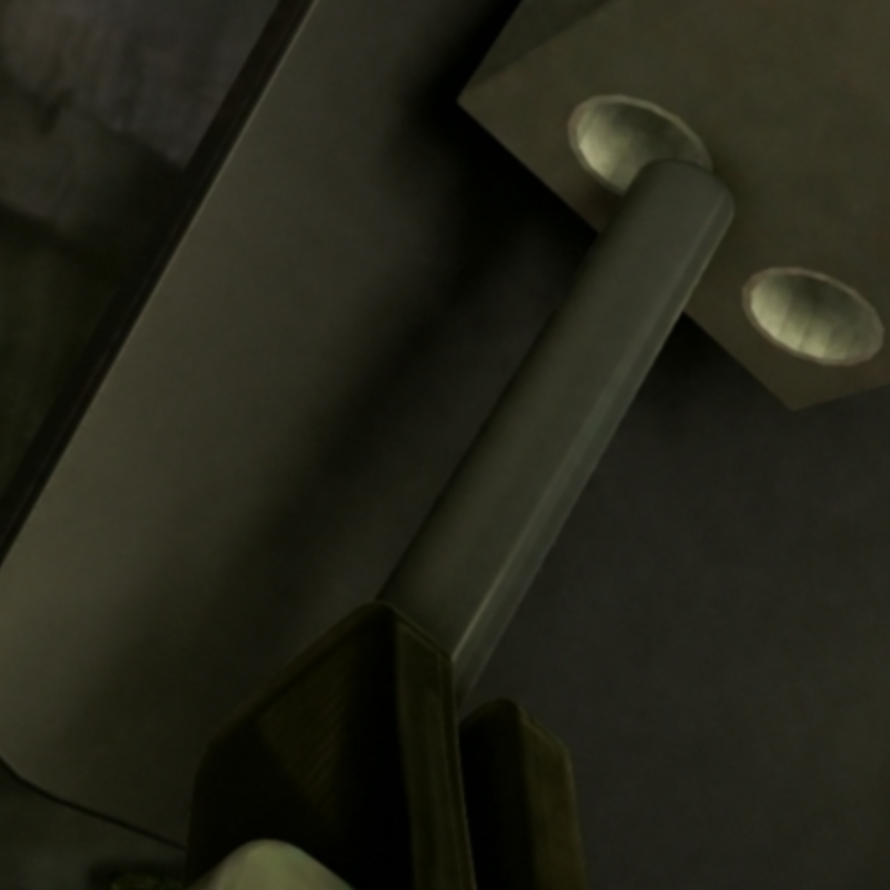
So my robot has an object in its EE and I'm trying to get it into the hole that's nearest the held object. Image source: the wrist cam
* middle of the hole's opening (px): (639, 153)
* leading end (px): (692, 184)
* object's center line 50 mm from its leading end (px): (460, 587)
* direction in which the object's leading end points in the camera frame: [0.45, -0.72, 0.53]
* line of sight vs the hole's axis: 50.5°
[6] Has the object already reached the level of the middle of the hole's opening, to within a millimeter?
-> yes
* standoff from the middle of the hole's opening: 0.7 mm
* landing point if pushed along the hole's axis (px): (694, 179)
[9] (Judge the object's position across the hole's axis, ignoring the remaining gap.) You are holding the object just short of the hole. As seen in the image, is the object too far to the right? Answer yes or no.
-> Yes
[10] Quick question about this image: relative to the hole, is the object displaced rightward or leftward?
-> It's displaced rightward.
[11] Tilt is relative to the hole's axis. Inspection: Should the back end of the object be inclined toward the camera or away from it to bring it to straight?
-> The back end should be inclined 4.8° toward the camera.
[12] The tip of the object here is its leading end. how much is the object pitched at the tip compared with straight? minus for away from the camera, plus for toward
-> +4.8°
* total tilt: 5.6°
